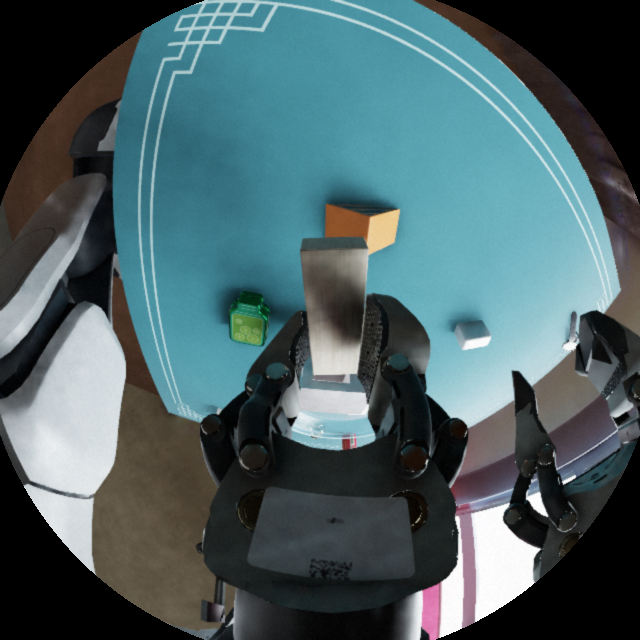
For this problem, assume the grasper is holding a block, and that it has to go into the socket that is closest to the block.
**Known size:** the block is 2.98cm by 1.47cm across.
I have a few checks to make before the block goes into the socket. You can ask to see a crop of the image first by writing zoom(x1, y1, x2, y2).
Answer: zoom(240, 220, 500, 480)
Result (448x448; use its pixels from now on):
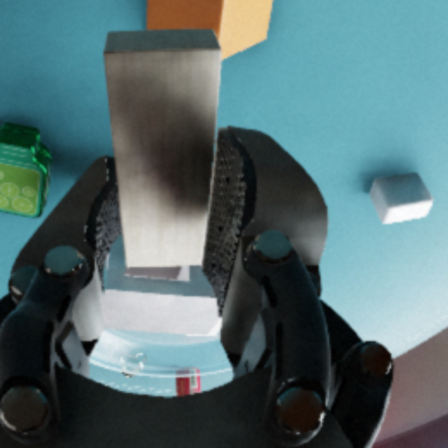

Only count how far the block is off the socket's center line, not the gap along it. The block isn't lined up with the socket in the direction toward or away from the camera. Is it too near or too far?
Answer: Too near

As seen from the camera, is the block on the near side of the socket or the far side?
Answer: near

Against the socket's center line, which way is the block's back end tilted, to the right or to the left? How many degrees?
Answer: 12 deg left

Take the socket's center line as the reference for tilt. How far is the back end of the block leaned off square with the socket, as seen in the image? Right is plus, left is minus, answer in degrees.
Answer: -12°
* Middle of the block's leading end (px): [163, 252]
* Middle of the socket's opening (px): [157, 264]
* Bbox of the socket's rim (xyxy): [124, 248, 189, 281]
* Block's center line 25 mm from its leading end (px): [163, 210]
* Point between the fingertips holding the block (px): [164, 164]
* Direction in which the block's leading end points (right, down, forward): [0.05, 0.75, 0.66]
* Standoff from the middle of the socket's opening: 25.9 mm
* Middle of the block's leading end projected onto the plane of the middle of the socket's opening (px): [151, 284]
